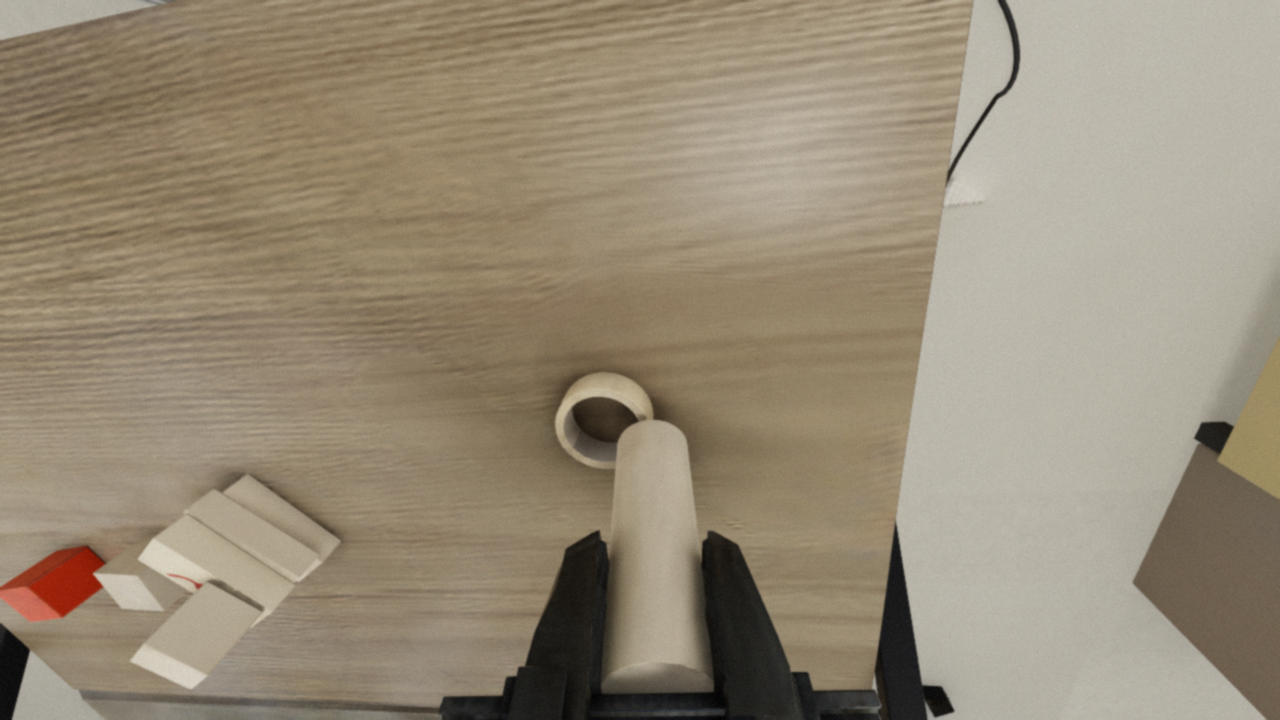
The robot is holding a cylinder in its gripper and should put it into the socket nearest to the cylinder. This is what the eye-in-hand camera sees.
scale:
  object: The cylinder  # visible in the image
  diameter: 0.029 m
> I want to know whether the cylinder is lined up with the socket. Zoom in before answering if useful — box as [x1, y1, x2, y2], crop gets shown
[360, 280, 800, 720]
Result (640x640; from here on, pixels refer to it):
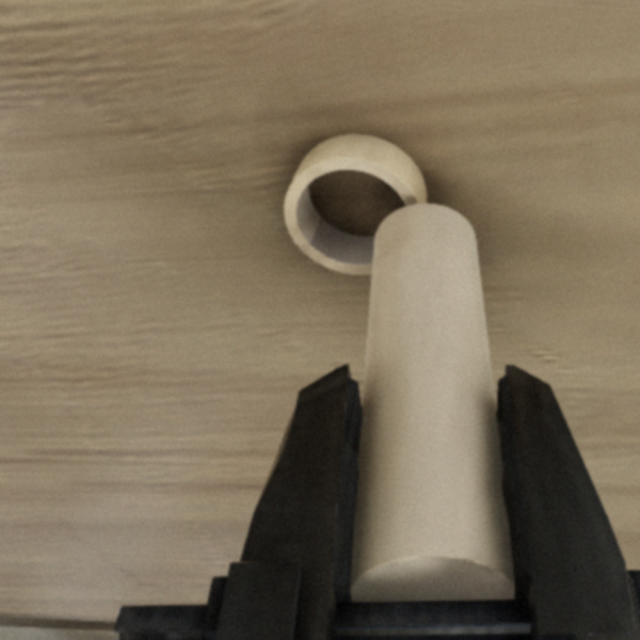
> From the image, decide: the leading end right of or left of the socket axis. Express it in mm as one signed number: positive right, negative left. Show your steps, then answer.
Leading end at (425, 243), socket at (352, 219)
Gap along the axis ≈ 2.5 mm
Pushed straight in, it lands at (425, 237)
Its miss has a component of 75.9 px right
Scale that way ≈ 3.46 px/mm
Offset = 75.9 / 3.46 = 21.9 mm
=> 21.9
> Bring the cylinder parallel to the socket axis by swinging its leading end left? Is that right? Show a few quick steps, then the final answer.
Leading end at (425, 243)
50 mm back along its center line: (428, 395)
If it were straight, that would be at (405, 381)
The difference has a component of 25.8 px right
At about 4.56 px/mm, that's 25.8 / 4.56 = 5.7 mm
Its rear end leans asin(5.7 / 50) = 7° that way, so its leading end points left
=> No
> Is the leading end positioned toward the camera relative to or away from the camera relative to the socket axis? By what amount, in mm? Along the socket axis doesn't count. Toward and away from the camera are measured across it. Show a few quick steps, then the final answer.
Leading end at (425, 243), socket at (352, 219)
Gap along the axis ≈ 2.5 mm
Pushed straight in, it lands at (425, 237)
Its miss has a component of 1.7 px away from the camera
Scale that way ≈ 2.83 px/mm
Offset = 1.7 / 2.83 = 0.6 mm
=> Away, 0.6 mm
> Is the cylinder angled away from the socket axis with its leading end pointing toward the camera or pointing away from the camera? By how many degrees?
Toward, 3°
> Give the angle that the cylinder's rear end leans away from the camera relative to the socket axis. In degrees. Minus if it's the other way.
3
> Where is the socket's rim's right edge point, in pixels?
(407, 231)
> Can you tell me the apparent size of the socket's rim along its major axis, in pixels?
113 px
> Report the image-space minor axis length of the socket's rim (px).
92 px
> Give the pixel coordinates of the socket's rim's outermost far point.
(343, 263)
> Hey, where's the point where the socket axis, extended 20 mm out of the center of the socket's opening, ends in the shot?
(338, 262)
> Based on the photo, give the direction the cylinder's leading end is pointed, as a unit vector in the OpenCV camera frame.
[0.01, -0.51, 0.86]
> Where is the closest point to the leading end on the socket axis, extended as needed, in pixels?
(350, 224)
